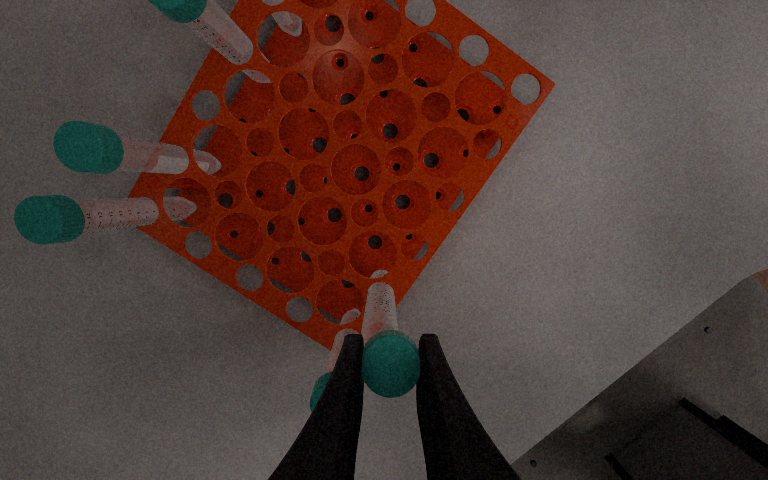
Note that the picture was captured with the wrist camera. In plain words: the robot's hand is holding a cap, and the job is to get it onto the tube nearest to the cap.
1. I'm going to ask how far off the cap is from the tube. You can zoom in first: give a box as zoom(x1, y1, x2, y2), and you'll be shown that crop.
zoom(330, 270, 460, 400)
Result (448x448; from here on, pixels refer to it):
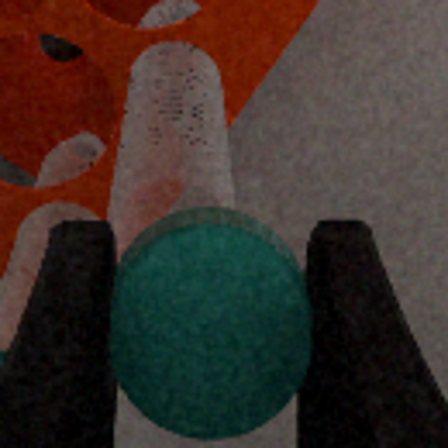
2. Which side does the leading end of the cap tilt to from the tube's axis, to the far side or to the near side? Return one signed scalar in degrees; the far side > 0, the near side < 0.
16.7
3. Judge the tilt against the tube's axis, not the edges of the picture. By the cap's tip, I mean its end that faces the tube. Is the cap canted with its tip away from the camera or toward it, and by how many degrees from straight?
Tip away from the camera, 16.7°
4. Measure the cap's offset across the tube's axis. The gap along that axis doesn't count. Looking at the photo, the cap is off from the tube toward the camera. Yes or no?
Yes
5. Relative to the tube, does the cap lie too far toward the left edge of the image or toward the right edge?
It lies too far toward the right edge.
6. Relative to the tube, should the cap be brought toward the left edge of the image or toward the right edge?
It should be brought toward the left edge.
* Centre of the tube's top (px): (171, 236)
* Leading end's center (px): (208, 309)
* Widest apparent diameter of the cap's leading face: 211 px
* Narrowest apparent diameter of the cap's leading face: 201 px
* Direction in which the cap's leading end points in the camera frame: [0.01, 0.14, 0.99]
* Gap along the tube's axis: 25 mm
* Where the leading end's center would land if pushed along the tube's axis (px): (205, 211)
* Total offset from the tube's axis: 6 mm
